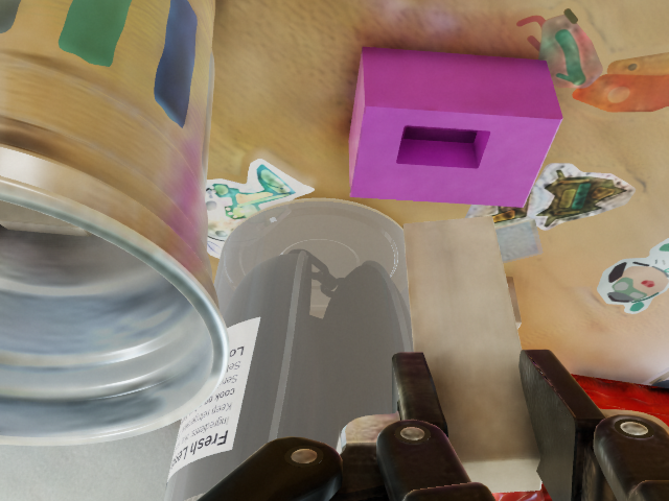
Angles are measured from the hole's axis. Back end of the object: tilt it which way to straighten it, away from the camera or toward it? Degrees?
Away from the camera, 7°
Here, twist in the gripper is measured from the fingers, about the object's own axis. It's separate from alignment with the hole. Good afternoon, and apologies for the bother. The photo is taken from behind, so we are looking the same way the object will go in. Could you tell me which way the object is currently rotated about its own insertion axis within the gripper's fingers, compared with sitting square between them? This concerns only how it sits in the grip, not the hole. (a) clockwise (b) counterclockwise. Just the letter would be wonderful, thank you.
b
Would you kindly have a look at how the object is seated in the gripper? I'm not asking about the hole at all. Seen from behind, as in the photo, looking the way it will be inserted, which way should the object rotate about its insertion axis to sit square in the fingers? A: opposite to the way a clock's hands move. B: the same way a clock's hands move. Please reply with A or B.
B
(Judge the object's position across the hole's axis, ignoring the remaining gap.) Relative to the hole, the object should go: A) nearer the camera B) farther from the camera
A
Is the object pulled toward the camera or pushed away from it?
pushed
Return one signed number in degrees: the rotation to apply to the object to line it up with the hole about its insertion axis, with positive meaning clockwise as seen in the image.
13
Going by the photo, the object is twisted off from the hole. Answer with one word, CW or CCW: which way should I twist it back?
CW
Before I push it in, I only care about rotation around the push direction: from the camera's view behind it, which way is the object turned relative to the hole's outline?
Counterclockwise
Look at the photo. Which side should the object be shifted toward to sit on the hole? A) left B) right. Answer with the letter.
B
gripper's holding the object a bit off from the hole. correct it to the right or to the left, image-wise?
to the right
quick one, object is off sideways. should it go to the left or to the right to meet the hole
to the right
